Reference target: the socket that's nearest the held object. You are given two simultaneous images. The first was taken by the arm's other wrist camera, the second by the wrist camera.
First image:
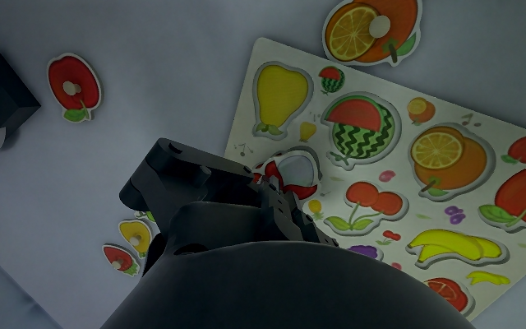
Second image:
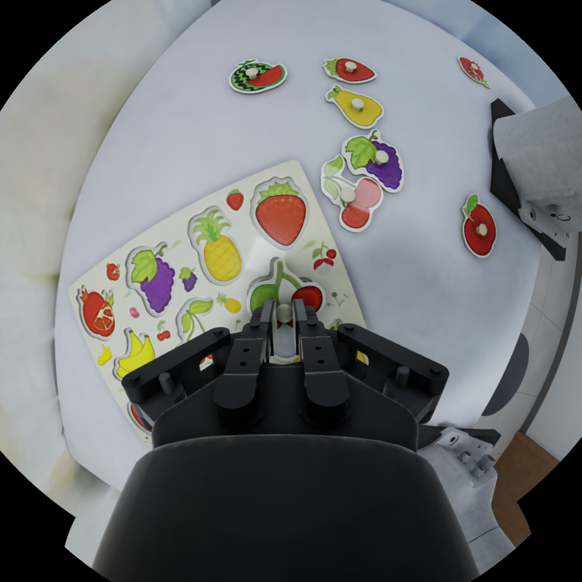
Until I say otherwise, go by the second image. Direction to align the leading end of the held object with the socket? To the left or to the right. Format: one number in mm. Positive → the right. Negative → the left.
-3.9
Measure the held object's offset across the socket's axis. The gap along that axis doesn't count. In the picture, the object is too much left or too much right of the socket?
Too much right
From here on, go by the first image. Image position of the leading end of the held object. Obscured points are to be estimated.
(279,189)
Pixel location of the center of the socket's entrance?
(285,180)
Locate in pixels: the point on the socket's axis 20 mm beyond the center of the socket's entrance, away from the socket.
(283,189)
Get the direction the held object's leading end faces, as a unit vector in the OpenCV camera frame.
[0.11, -0.27, 0.96]
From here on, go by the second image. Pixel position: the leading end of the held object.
(282,312)
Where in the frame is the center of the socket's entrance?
(278,305)
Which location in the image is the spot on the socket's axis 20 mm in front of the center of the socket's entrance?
(277,309)
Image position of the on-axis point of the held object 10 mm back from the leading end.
(282,317)
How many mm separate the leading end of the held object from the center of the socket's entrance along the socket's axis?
26.3 mm
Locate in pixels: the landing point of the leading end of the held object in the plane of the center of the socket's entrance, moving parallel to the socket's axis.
(283,306)
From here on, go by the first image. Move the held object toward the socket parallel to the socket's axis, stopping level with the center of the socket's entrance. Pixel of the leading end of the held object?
(282,176)
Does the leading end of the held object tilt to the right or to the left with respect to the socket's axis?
left
